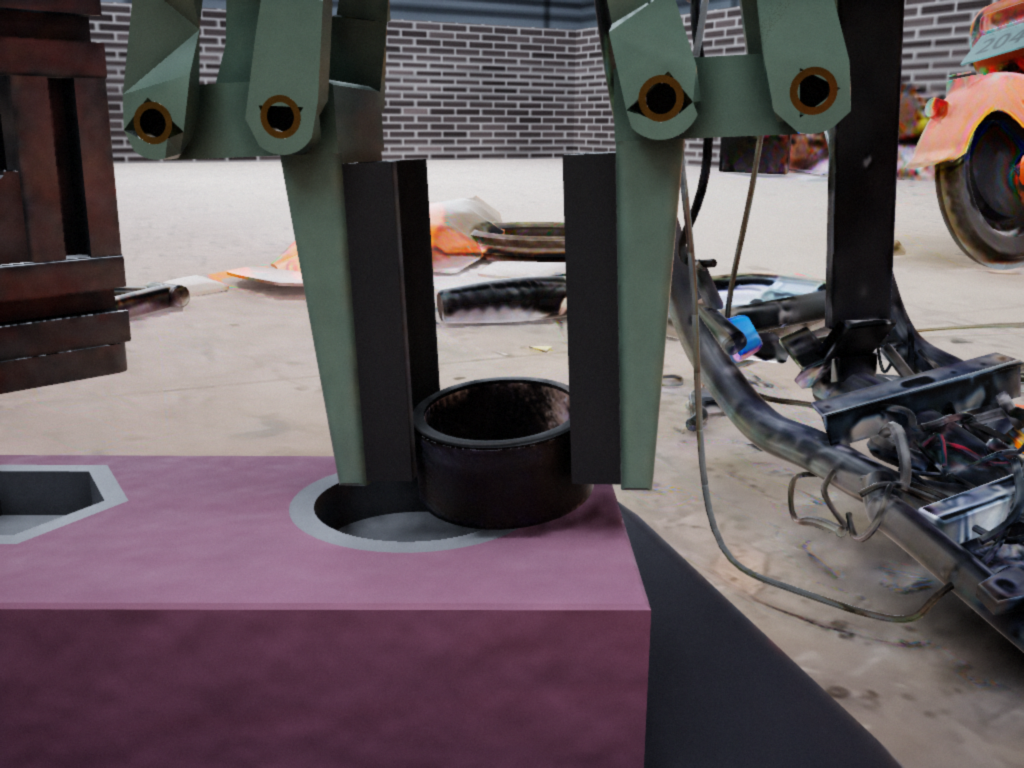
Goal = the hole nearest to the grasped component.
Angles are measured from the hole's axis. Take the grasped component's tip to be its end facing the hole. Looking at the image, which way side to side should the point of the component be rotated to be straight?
Left
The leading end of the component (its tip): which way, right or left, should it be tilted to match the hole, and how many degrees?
Left, 5°
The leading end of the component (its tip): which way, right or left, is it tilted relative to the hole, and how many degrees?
Right, 5°
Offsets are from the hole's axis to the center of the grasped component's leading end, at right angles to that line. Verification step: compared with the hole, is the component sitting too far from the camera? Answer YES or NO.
NO
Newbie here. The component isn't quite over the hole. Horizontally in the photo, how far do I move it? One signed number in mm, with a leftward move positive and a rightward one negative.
+15.6 mm
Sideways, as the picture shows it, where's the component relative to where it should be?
Too far right
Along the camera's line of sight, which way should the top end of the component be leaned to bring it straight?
Away from the camera
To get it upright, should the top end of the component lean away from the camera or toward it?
away
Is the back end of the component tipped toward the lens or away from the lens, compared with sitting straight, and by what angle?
Toward the lens, 7°
